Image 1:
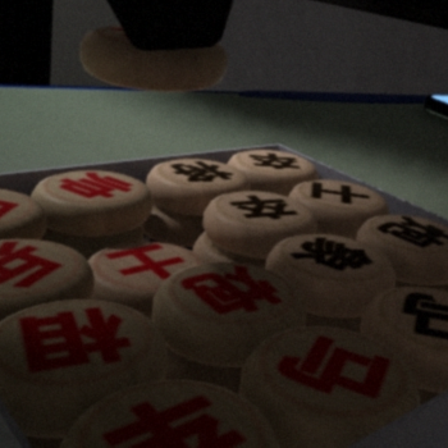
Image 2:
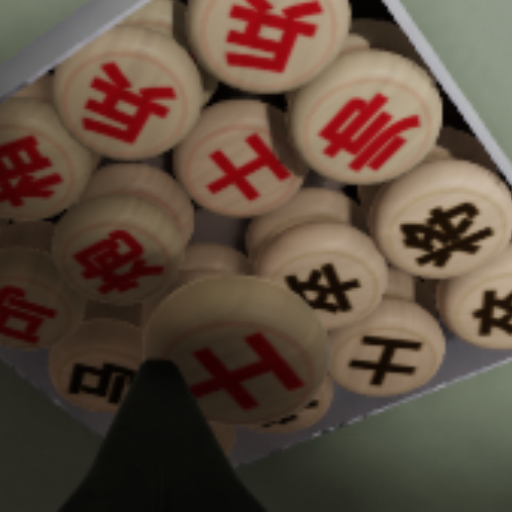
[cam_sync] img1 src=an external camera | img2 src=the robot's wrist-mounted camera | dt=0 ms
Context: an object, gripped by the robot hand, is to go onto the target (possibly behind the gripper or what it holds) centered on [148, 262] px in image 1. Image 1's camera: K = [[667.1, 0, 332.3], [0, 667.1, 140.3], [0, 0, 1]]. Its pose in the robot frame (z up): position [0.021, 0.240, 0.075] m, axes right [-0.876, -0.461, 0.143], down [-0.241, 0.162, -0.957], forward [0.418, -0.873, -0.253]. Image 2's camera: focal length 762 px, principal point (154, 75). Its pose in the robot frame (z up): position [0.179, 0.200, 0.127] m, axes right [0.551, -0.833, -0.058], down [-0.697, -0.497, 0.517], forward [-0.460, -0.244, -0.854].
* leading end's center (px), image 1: (154, 78)
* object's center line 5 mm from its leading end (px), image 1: (156, 52)
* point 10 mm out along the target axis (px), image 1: (152, 218)
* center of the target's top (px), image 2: (241, 172)
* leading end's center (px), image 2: (234, 330)
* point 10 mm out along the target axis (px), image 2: (243, 206)
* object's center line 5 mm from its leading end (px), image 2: (235, 357)
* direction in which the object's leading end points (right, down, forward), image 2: [0.08, -0.51, 0.86]
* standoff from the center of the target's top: 40 mm
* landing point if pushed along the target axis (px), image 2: (228, 165)
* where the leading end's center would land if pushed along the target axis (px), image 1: (139, 267)
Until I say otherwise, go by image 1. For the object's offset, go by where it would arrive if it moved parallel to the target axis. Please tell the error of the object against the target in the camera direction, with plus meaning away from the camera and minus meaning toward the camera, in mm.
-2 mm
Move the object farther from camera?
Yes
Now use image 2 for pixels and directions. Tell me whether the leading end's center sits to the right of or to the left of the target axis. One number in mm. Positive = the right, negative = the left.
-2
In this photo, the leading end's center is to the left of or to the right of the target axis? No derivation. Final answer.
left
